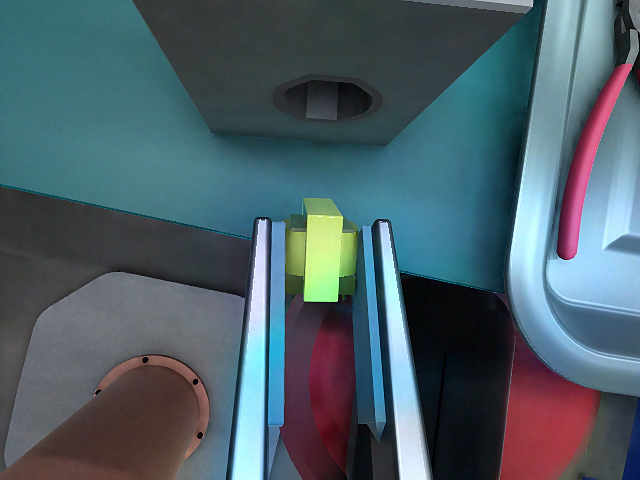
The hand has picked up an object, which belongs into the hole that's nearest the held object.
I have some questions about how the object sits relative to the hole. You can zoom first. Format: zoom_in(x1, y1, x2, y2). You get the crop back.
zoom_in(180, 30, 540, 390)
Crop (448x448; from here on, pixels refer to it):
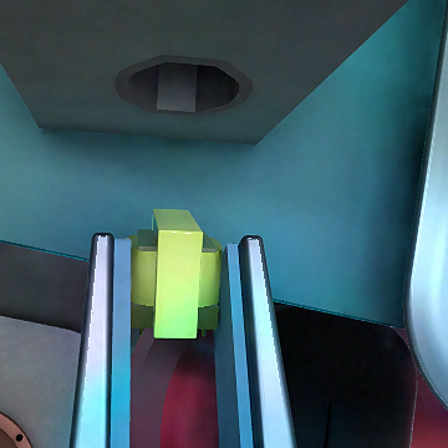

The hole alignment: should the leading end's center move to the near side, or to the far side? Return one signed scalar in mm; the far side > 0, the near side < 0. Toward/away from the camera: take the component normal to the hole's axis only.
+2.4

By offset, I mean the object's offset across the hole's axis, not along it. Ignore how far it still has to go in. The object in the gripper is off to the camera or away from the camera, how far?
To the camera, 2.4 mm.

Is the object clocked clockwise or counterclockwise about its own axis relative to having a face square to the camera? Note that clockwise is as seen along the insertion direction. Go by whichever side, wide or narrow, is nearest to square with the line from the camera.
clockwise

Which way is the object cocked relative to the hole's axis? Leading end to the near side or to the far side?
near side

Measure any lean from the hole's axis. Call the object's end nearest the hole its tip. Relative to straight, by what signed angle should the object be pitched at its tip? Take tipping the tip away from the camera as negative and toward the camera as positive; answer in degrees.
-15°

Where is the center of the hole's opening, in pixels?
(182, 90)

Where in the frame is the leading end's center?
(175, 218)

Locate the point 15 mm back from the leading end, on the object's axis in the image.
(171, 290)

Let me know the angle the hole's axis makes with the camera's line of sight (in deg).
72

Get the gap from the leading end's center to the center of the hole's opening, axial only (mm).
26.5

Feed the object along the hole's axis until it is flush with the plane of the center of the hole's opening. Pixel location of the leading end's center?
(182, 86)
